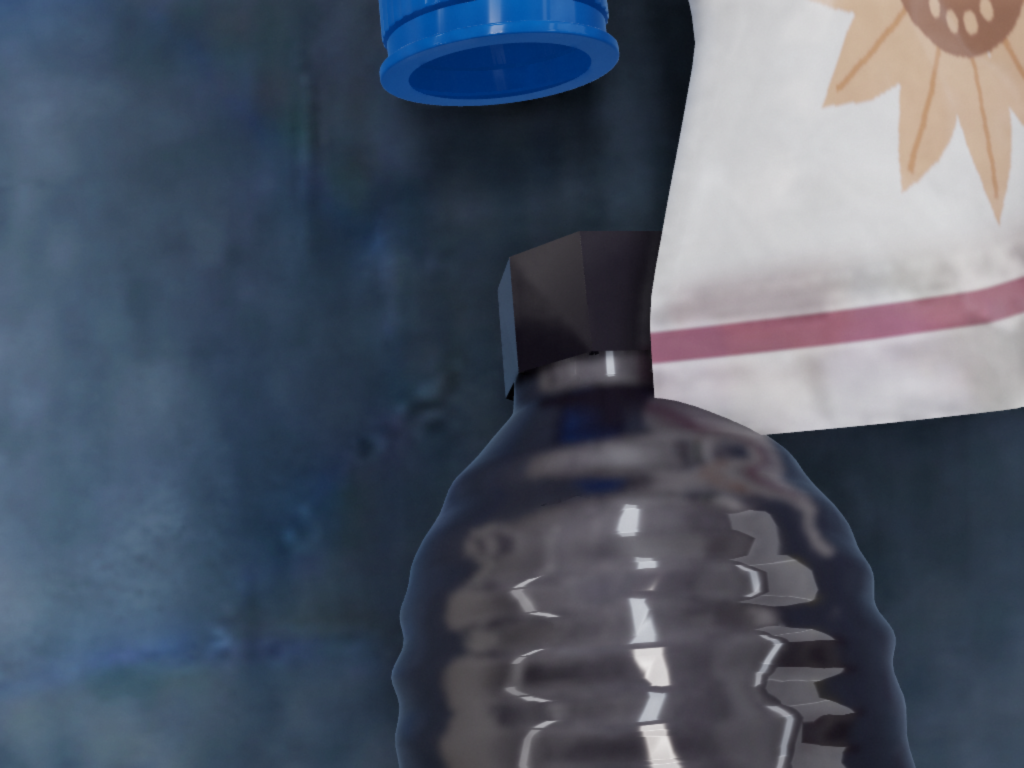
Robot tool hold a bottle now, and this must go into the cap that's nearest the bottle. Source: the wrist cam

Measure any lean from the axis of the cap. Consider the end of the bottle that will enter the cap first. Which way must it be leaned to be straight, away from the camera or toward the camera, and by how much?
Toward the camera, 17.6°
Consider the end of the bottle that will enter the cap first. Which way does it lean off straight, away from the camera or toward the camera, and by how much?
Away from the camera, 17.6°
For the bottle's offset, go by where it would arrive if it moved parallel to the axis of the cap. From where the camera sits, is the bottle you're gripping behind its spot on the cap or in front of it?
In front
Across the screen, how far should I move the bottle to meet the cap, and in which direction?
9.9 mm to the left
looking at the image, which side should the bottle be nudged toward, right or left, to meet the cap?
left
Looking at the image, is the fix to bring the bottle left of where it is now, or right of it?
The fix is to bring it left.
